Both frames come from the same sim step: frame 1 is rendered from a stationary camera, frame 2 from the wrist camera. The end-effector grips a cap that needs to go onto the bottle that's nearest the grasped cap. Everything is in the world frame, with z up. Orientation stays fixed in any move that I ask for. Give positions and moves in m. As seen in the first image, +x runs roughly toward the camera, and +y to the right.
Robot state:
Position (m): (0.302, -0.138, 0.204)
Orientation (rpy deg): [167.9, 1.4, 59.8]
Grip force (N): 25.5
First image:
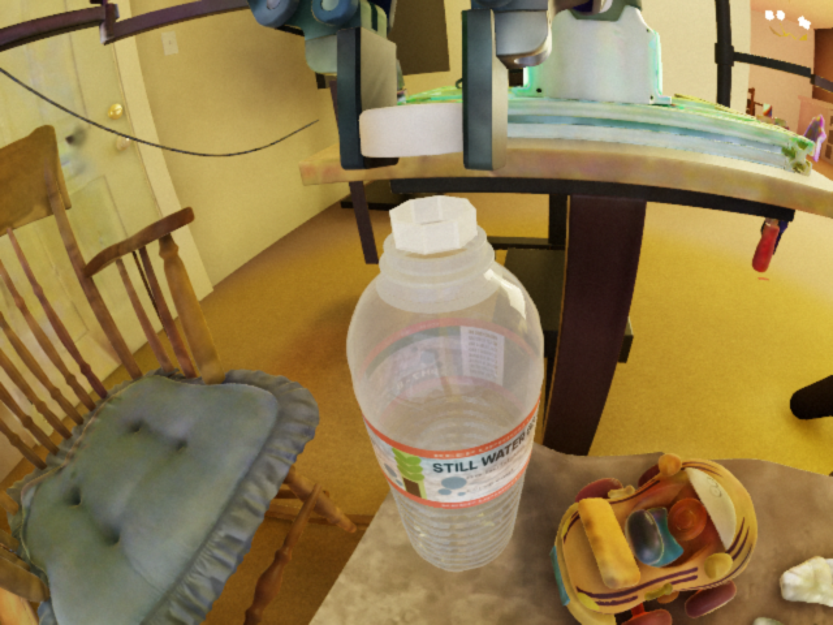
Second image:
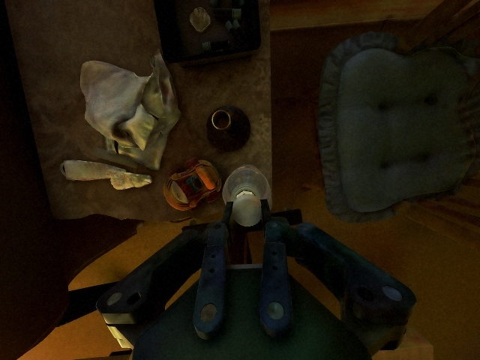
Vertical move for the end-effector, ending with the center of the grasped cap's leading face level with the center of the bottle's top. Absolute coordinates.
(0.302, -0.138, 0.188)
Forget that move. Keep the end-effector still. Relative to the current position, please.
(0.000, 0.000, 0.000)
